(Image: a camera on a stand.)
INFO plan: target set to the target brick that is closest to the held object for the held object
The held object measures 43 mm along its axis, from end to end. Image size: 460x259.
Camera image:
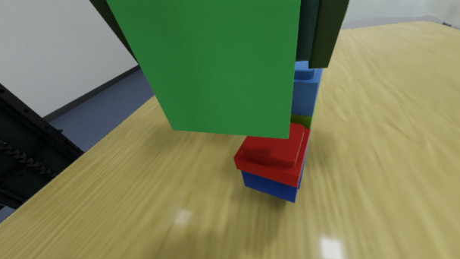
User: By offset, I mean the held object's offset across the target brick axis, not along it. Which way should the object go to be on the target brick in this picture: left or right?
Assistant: right

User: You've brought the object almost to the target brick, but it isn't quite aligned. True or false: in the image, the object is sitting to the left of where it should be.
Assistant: True

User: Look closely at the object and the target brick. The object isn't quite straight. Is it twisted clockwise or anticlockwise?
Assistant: anticlockwise

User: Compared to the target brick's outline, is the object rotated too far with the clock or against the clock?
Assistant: against

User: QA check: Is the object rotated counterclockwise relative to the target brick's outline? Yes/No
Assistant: Yes

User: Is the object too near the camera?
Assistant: Yes

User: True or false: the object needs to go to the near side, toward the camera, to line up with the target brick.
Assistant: False

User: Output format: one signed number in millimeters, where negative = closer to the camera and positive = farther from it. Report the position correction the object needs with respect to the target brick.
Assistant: 14.2
